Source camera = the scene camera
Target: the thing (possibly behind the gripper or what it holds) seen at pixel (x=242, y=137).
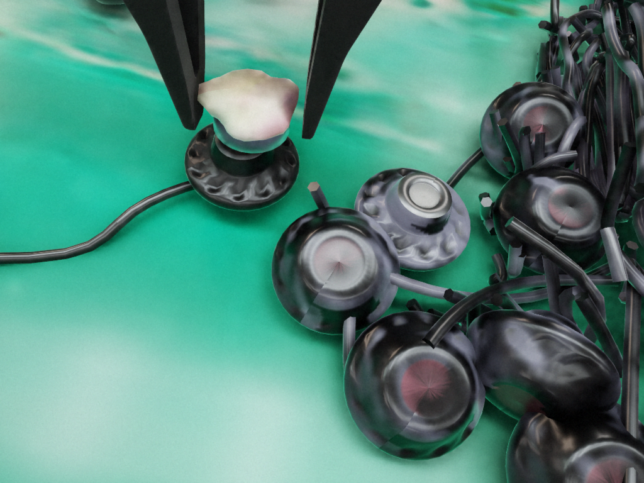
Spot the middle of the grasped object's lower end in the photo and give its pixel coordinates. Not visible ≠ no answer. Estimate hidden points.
[251, 125]

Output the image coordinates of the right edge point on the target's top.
[270, 138]

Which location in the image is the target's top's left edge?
[213, 137]

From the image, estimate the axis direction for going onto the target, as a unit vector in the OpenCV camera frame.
[-0.13, 0.48, 0.87]

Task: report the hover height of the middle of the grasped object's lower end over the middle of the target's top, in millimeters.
4.4 mm

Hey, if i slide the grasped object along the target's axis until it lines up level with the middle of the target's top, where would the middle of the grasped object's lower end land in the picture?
[251, 134]

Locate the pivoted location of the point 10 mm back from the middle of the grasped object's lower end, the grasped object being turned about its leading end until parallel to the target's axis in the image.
[251, 102]

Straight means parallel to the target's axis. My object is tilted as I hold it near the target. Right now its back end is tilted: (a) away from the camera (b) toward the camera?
a

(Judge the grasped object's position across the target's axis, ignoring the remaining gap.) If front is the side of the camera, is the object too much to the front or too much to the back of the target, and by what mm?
Too much to the back, 1.6 mm.

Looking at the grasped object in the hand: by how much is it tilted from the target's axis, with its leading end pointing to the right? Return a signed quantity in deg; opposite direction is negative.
-0.7
